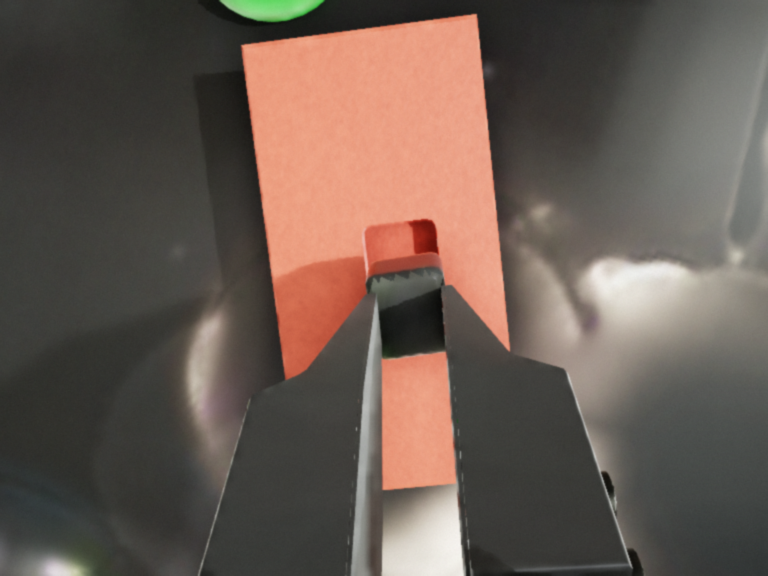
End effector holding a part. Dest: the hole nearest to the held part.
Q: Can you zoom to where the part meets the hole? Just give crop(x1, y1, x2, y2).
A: crop(290, 170, 490, 370)
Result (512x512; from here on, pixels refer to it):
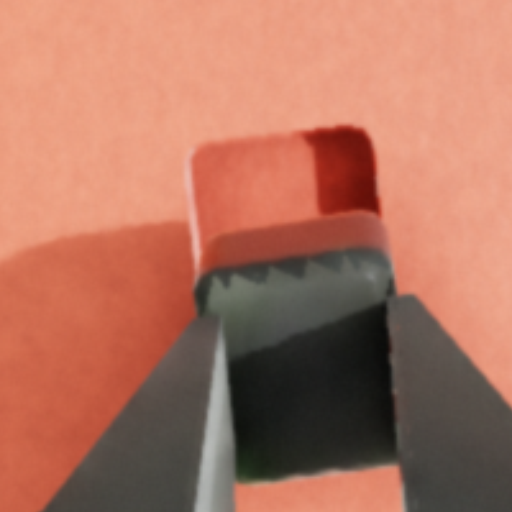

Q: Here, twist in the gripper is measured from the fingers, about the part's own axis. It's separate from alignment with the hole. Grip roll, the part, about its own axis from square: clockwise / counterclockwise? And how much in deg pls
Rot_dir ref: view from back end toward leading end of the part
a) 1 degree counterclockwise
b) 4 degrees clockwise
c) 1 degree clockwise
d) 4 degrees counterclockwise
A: d

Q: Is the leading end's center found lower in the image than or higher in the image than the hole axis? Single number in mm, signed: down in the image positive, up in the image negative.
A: 3.6

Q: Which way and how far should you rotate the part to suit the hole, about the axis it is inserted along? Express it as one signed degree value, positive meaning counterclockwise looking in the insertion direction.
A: -3°

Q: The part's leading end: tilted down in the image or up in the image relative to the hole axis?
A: Up

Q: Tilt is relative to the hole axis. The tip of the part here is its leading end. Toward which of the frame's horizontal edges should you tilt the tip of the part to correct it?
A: Toward the bottom edge
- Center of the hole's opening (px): (288, 242)
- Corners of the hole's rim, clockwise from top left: (180, 144), (371, 122), (395, 339), (206, 360)
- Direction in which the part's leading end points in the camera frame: [0.04, -0.31, 0.95]
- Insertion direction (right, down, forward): [0.05, -0.11, 0.99]

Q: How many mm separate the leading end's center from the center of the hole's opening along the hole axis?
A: Hard to tell when looking along the axis: about 11 to 25 mm. A look from the side would settle it.
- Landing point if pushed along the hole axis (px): (310, 291)
